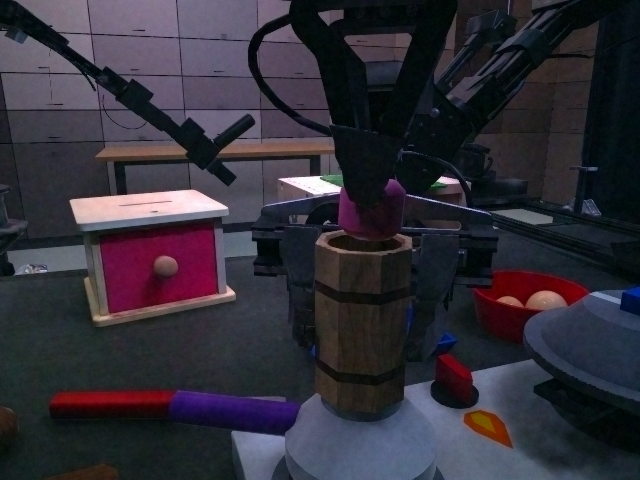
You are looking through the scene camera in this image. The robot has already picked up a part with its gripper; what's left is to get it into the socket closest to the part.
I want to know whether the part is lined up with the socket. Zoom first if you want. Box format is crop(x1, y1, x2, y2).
crop(270, 150, 430, 310)
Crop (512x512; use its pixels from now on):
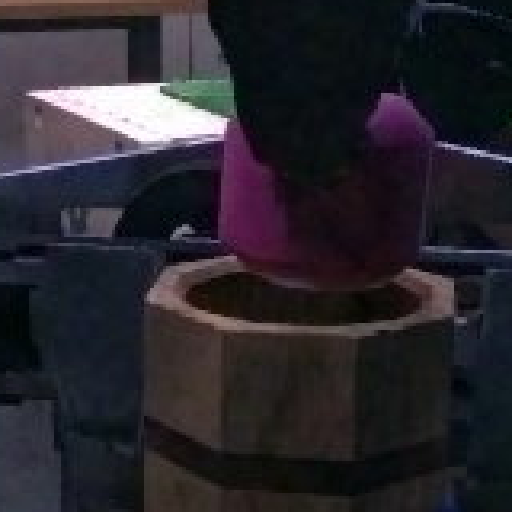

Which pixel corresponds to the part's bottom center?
[318, 273]

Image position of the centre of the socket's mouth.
[304, 290]

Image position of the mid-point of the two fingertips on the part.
[328, 164]

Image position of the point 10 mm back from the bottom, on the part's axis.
[324, 203]

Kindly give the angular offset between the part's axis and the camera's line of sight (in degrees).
75.3

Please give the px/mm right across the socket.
7.2

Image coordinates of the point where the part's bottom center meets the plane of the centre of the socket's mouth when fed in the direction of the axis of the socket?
[317, 291]

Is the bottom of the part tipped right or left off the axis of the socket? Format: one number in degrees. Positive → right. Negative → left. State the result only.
-3.8

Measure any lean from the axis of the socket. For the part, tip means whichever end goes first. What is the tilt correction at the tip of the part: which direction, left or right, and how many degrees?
Right, 3.8°
